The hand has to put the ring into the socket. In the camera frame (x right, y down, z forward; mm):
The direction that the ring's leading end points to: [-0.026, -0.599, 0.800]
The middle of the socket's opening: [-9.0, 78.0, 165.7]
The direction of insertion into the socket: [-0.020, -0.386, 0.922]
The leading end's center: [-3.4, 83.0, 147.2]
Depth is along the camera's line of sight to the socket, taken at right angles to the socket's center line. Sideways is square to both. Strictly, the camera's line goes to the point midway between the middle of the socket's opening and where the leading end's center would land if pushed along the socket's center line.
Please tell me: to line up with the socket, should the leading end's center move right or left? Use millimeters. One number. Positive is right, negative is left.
-5.1
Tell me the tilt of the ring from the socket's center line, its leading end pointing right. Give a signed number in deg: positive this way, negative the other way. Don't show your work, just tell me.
-1
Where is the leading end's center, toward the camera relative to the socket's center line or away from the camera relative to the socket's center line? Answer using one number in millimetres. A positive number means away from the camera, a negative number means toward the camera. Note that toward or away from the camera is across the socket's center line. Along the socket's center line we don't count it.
-2.7
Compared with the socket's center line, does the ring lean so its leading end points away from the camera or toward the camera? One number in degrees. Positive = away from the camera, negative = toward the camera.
-14
